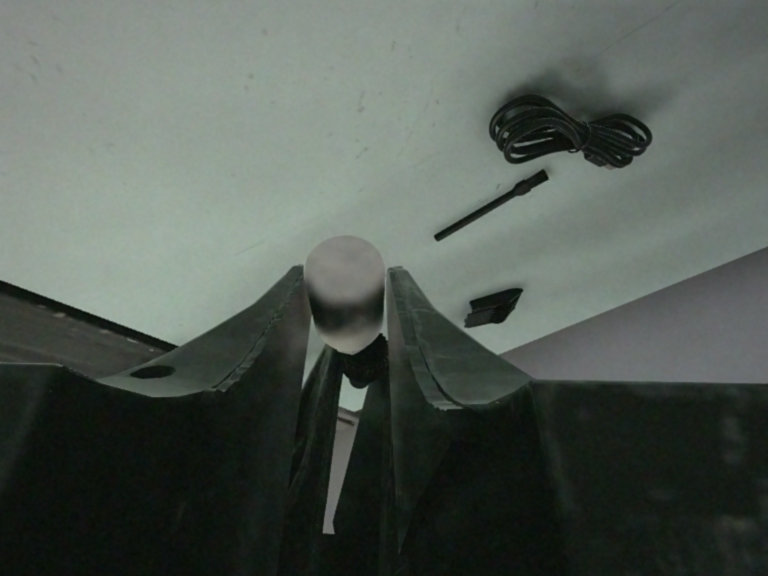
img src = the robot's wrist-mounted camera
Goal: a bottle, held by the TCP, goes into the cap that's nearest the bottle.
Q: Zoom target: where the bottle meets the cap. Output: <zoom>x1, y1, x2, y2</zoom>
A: <zoom>240, 210, 420, 390</zoom>
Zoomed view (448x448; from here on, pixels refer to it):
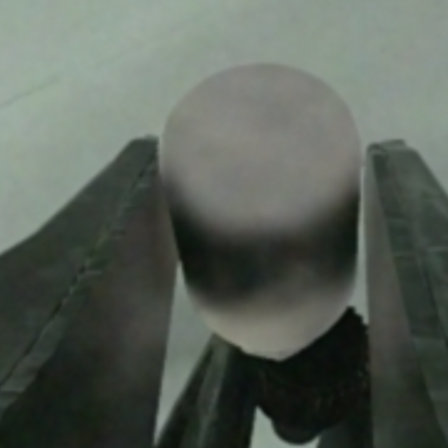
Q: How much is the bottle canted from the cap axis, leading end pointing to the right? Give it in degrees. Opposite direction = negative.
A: +5
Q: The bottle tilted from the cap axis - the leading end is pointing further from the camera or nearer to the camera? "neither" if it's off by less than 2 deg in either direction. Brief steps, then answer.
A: If it were straight, the bottle would be seen about 31° from end-on
It's seen about 25° from end-on
Its tail end leans 31 - 25 = 6° nearer to the camera, so its leading end points further from the camera
=> further
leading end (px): (274, 316)
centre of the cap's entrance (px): (312, 340)
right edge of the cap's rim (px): (364, 348)
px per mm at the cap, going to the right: 7.9
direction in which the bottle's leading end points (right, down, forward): [-0.02, 0.50, 0.87]
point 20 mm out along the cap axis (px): (329, 253)
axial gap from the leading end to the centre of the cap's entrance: 3.7 mm
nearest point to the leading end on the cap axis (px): (315, 325)
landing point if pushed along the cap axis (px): (272, 331)
